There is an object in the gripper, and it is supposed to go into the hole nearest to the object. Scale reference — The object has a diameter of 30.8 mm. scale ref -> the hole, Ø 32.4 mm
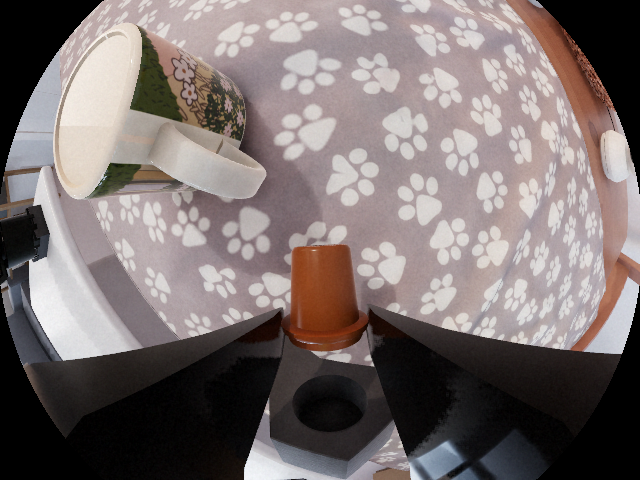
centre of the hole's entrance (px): [329, 400]
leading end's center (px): [325, 335]
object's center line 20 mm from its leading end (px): [322, 281]
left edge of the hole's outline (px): [292, 401]
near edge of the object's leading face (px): [326, 352]
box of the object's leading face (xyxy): [288, 322, 362, 352]
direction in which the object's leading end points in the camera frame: [0.05, 1.00, -0.01]
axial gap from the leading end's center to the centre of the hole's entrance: 34.4 mm
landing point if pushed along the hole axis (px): [328, 392]
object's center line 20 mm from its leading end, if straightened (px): [323, 286]

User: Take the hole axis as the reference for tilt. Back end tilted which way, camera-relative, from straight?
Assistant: Away from the camera.

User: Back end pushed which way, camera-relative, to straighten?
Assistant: Toward the camera.

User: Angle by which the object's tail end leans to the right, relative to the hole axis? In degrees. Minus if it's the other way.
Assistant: 0

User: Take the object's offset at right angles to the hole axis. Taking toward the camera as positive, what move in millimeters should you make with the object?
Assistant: 5.1 mm

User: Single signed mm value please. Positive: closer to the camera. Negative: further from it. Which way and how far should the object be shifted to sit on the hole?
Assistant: 5.1
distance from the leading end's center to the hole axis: 5.1 mm
